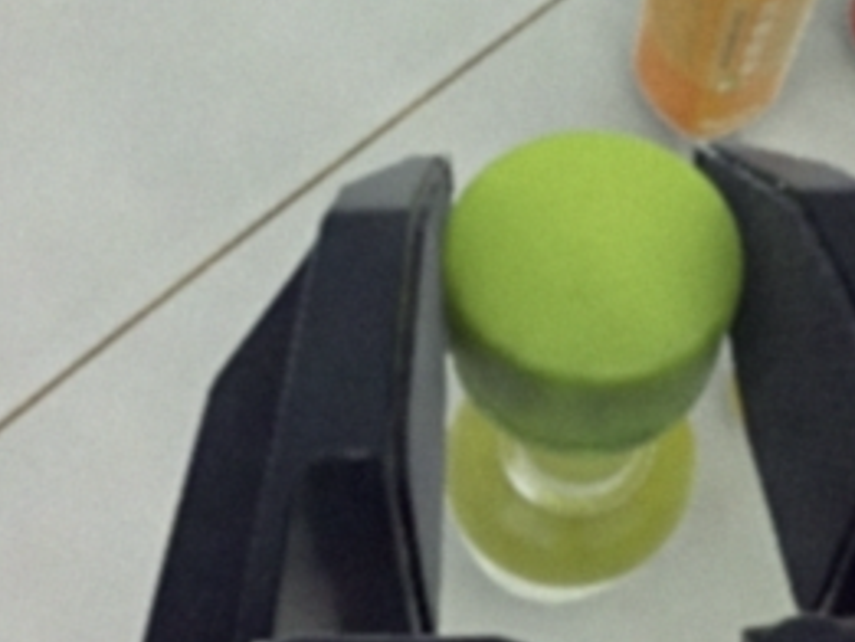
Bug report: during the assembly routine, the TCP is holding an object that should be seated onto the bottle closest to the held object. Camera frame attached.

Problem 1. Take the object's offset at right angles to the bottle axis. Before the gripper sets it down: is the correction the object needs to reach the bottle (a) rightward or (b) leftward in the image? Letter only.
a
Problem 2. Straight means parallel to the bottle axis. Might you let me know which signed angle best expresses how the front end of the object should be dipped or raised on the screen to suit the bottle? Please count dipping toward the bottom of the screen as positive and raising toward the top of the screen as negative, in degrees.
-11°
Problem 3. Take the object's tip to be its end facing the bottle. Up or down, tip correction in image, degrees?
Up 11°
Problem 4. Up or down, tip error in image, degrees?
Down 11°
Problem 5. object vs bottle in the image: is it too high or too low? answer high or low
low
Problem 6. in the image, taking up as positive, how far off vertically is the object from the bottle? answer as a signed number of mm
-5.8 mm
